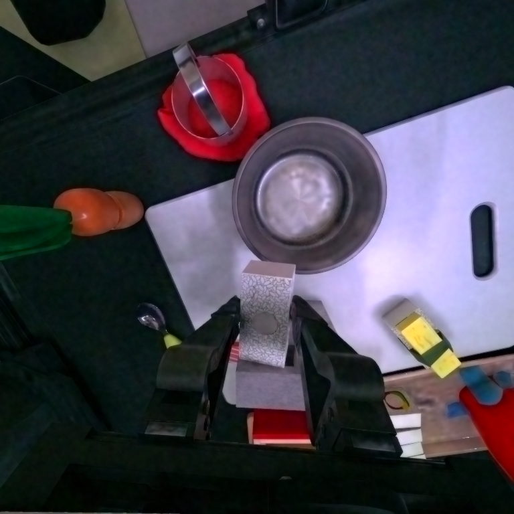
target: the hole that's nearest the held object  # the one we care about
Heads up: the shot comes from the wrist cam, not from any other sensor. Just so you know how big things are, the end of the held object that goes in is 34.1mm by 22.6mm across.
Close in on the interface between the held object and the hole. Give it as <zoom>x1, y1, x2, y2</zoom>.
<zoom>190, 230, 370, 410</zoom>
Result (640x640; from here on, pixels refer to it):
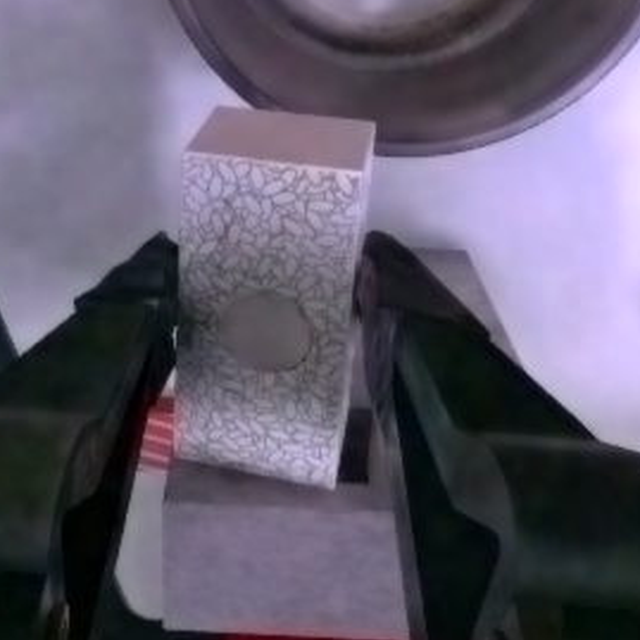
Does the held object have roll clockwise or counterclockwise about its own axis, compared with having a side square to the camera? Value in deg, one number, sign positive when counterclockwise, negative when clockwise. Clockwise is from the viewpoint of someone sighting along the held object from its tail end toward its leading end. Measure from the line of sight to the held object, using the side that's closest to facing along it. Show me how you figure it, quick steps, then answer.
Across its leading end, its midline runs from [187, 418] to [341, 449]
Square to the camera, that would run from [184, 429] to [342, 437]
So it's rolled about 11° clockwise
Final answer: -11
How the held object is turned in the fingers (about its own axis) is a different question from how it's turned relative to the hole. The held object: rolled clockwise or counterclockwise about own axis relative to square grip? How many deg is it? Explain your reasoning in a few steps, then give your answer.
Across its leading end, its midline runs from [187, 418] to [341, 449]
Square in the fingers, that would run from [184, 429] to [342, 437]
So it's rolled about 11° clockwise
Final answer: clockwise, 11 degrees
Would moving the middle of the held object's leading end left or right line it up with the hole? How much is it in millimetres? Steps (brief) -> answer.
Leading end at [263, 433], hole at [297, 440]
Gap along the axis ≈ 1.3 mm
Pushed straight in, it lands at [262, 438]
Its miss has a component of 34.7 px left
Scale that way ≈ 4.66 px/mm
Offset = 34.7 / 4.66 = 7.4 mm
Final answer: right, 7.4 mm
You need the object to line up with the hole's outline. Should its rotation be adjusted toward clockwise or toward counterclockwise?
It should be adjusted toward counterclockwise.
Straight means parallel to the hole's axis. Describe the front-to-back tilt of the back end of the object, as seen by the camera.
Leaning toward the camera
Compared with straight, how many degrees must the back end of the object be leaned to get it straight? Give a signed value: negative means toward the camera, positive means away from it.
+5°
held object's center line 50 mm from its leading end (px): [270, 231]
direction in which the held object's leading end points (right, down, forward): [-0.02, 0.93, 0.37]
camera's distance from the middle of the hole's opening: 19.0 cm
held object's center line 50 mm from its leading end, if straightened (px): [270, 220]
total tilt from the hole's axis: 5 degrees
